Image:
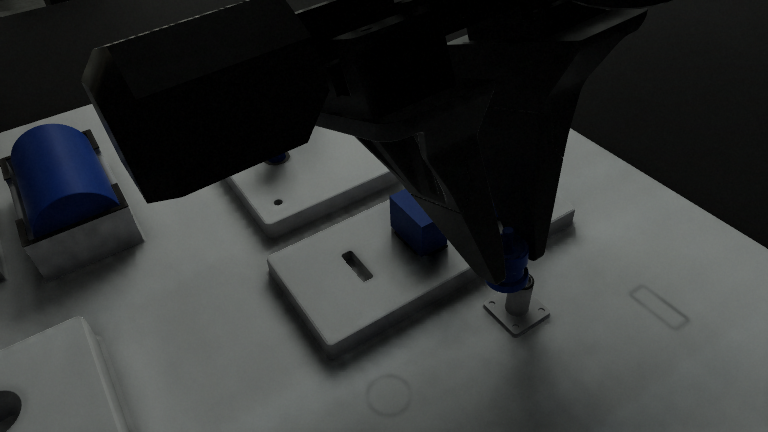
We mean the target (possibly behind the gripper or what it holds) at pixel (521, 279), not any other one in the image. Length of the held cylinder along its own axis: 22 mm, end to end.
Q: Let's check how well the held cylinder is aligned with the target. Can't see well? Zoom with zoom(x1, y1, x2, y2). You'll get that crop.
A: zoom(440, 210, 540, 310)
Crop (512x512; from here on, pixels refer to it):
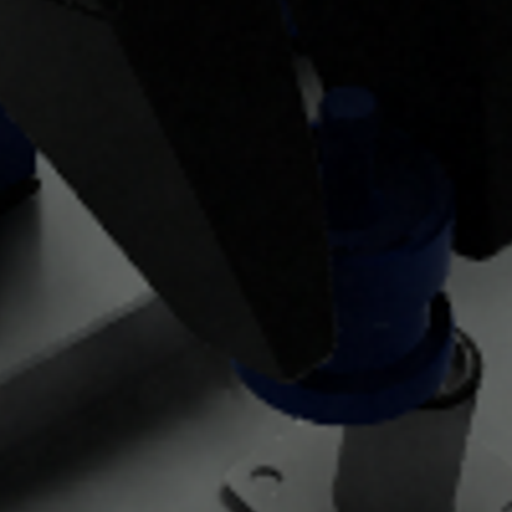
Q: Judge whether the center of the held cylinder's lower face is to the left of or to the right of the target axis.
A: left
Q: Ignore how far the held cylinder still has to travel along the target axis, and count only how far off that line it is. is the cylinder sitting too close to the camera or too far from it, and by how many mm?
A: too close to the camera, 2.9 mm
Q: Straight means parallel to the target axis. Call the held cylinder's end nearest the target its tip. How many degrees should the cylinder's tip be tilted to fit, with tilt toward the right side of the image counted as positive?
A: -5°
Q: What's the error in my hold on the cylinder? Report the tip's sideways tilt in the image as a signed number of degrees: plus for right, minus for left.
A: 5°
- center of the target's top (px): (419, 357)
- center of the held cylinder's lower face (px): (339, 348)
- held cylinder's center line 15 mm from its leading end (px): (346, 184)
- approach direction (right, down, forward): [0.04, 0.73, 0.68]
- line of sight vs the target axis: 42 deg
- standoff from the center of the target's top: 2.6 mm
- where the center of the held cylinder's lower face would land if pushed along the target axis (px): (335, 373)
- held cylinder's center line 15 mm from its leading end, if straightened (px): (364, 190)
